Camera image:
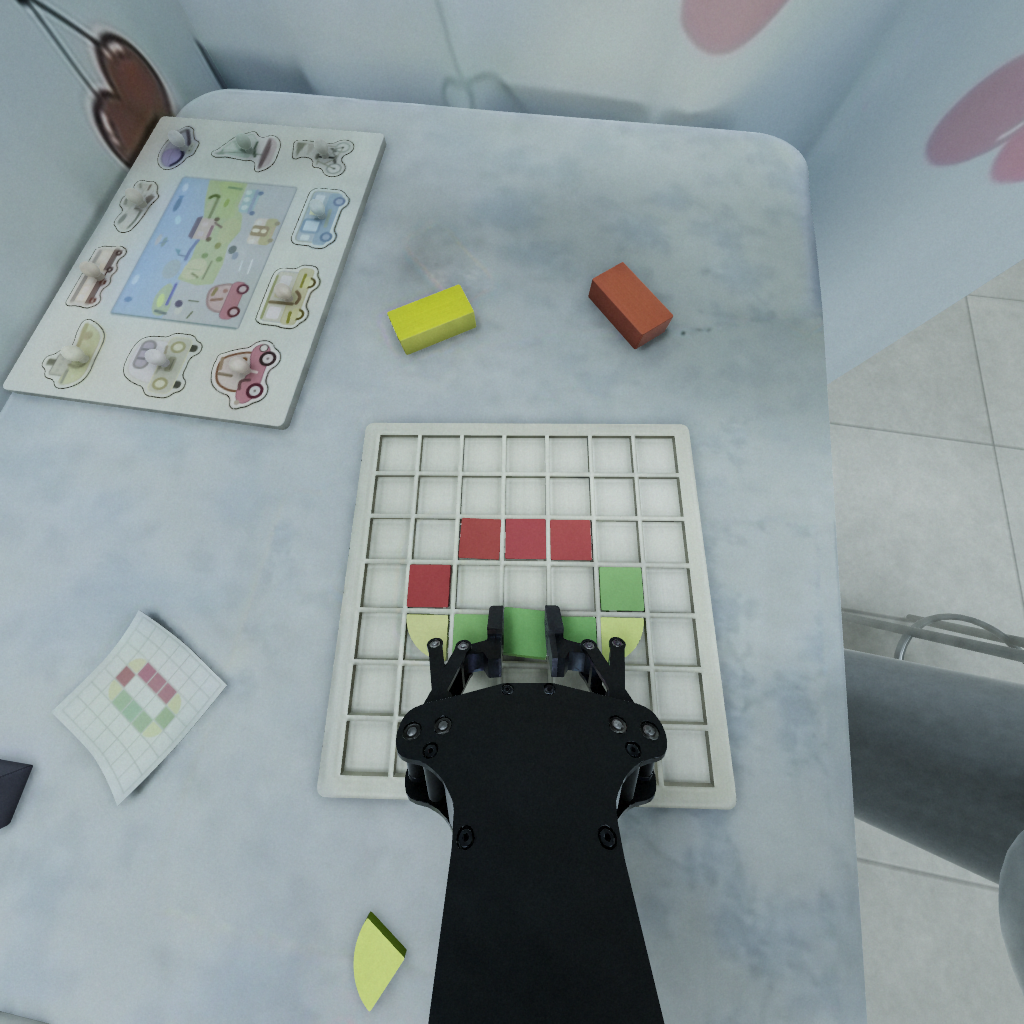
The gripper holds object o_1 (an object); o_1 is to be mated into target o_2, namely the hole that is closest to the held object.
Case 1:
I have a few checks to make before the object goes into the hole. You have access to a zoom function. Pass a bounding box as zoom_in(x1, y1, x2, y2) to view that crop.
zoom_in(480, 570, 610, 700)
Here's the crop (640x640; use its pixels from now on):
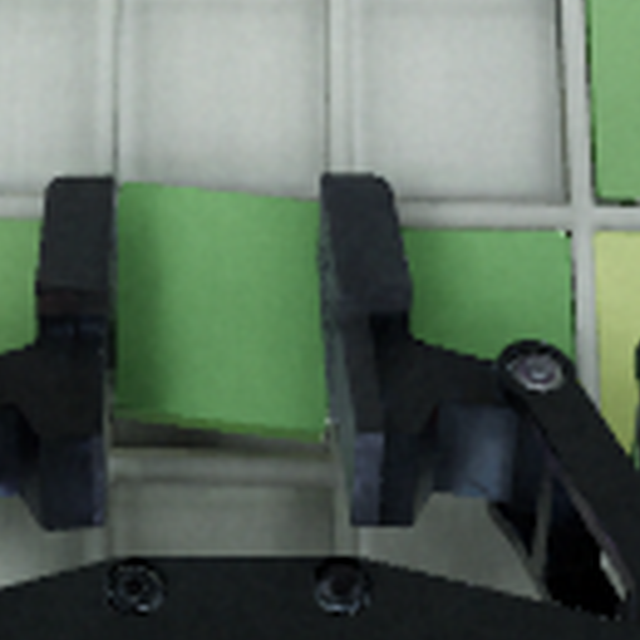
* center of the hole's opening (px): (221, 339)
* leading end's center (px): (217, 311)
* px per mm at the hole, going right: 8.3
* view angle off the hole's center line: 9.8°
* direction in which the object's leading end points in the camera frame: [0.01, 0.67, 0.74]
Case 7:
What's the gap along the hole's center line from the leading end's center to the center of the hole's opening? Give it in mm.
Hard to tell from nearly end-on: probably 0 to 14 mm. A side view would help.
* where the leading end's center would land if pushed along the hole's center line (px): (216, 298)
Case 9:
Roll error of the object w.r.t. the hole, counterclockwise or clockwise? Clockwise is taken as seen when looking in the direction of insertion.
clockwise
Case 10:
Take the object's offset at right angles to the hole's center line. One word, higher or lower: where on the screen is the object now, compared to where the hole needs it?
higher
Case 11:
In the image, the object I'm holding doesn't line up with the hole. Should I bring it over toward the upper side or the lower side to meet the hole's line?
lower
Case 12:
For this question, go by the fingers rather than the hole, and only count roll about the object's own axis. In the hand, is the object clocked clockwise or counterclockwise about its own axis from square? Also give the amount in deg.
clockwise, 7.0°
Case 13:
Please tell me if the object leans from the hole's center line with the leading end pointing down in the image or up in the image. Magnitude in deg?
Can't tell exactly from this view: somewhere between 19.0° down and 48.0° down. A closer look or another angle would help.
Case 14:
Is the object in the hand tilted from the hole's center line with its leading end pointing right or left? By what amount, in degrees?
Can't tell exactly from this view: somewhere between 5.0° left and 24.0° right. A closer look or another angle would help.
